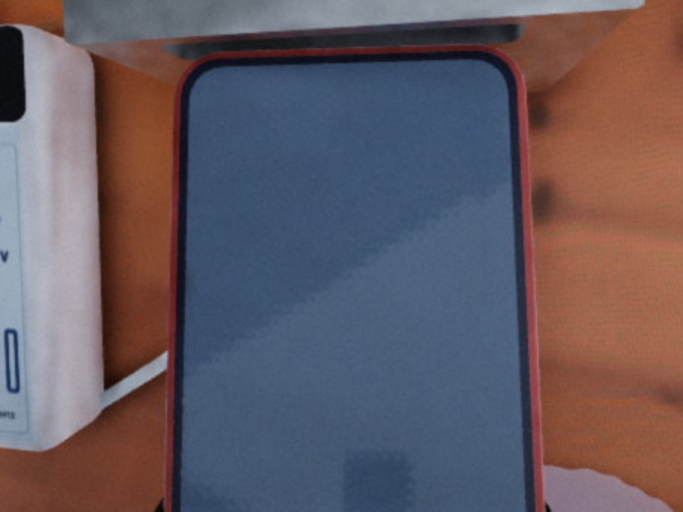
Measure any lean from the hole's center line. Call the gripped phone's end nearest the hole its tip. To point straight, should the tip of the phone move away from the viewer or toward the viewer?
toward
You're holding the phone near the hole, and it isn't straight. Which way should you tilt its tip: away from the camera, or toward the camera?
toward
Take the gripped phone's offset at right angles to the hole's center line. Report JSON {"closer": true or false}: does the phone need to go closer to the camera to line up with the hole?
{"closer": true}
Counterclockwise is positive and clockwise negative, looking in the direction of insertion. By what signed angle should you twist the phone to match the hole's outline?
+7°
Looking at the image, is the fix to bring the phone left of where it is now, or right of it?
The fix is to bring it left.
